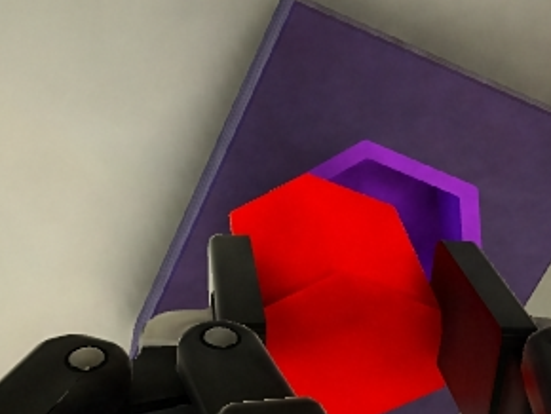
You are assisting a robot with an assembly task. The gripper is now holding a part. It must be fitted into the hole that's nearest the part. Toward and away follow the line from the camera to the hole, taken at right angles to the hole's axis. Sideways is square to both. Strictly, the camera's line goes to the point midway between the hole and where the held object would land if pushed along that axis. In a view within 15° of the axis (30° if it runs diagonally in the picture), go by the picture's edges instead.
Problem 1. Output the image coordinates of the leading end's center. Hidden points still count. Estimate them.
(316, 243)
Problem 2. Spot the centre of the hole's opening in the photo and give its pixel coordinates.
(375, 242)
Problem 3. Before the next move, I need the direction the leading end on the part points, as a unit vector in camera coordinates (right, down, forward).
[-0.01, -0.50, 0.87]
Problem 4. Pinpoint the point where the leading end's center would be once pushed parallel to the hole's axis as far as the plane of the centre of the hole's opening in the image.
(309, 220)
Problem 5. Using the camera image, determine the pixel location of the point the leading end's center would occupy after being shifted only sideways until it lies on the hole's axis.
(387, 265)
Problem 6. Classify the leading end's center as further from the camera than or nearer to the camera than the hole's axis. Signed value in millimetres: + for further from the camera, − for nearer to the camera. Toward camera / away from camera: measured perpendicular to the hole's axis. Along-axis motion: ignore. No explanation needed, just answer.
-11.3
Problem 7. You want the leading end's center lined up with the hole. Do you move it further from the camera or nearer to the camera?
further
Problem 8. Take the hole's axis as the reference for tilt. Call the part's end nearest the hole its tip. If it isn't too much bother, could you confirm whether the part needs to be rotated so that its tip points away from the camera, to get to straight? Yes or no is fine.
Yes
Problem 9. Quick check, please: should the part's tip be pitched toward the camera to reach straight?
No
